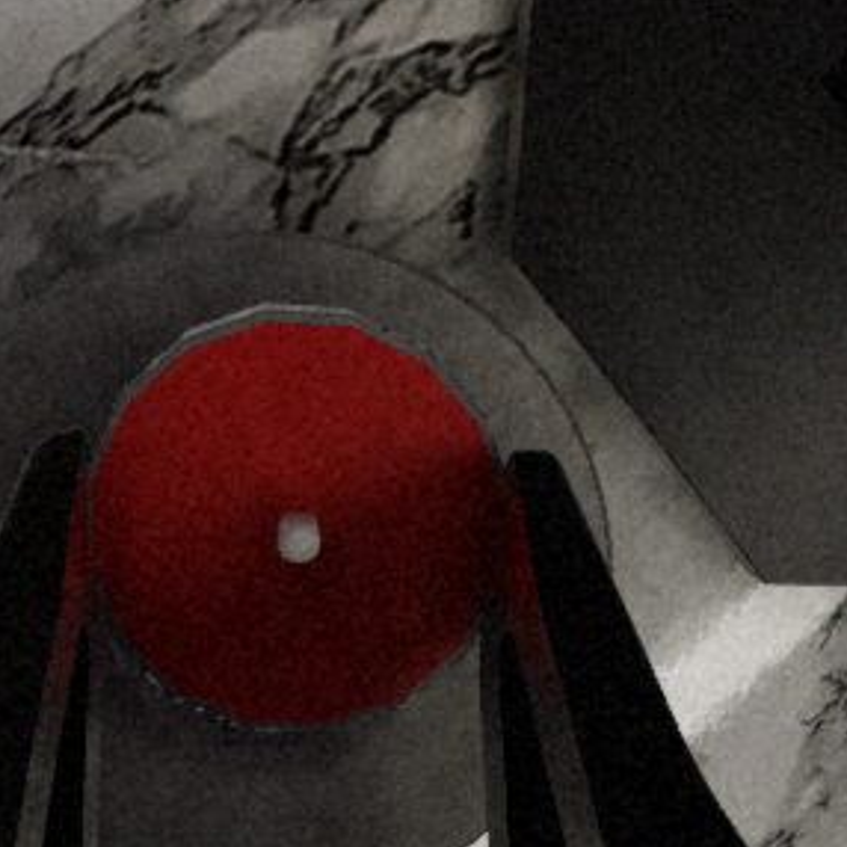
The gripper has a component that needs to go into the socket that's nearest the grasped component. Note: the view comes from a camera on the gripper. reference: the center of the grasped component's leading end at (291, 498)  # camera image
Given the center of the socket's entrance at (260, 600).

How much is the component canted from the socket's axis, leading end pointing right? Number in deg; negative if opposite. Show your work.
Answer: Leading end at (291, 498)
20 mm back along its center line: (299, 545)
If it were straight, that would be at (304, 547)
The difference has a component of 4.9 px left
At about 12.12 px/mm, that's 4.9 / 12.12 = 0.4 mm
Its back end leans asin(0.4 / 20) = 1° that way, so its leading end points right
=> 1
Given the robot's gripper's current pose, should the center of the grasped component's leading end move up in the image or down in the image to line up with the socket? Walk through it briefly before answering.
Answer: Leading end at (291, 498), socket at (260, 600)
Gap along the axis ≈ 25.9 mm
Pushed straight in, it lands at (280, 454)
Its miss has a component of 146.0 px up in the image
Scale that way ≈ 8.07 px/mm
Offset = 146.0 / 8.07 = 18.1 mm
=> Down
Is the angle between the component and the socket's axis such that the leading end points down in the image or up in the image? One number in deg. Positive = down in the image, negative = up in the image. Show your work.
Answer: Leading end at (291, 498)
20 mm back along its center line: (299, 545)
If it were straight, that would be at (304, 547)
The difference has a component of 2.2 px up in the image
At about 11.76 px/mm, that's 2.2 / 11.76 = 0.2 mm
Its back end leans asin(0.2 / 20) = 1° that way, so its leading end points down in the image
=> 1
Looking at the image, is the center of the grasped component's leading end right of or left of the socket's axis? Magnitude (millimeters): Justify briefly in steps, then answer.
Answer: Leading end at (291, 498), socket at (260, 600)
Gap along the axis ≈ 25.9 mm
Pushed straight in, it lands at (280, 454)
Its miss has a component of 23.9 px right
Scale that way ≈ 8.28 px/mm
Offset = 23.9 / 8.28 = 2.9 mm
=> 2.9 mm right
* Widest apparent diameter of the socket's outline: 325 px
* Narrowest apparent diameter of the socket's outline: 305 px
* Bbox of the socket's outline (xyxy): [99, 440, 420, 749]
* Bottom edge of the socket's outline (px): (264, 750)
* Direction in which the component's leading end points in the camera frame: [-0.12, -0.12, 0.99]
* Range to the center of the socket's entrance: 14.9 cm
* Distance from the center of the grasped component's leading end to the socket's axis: 18.3 mm
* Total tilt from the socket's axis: 1°
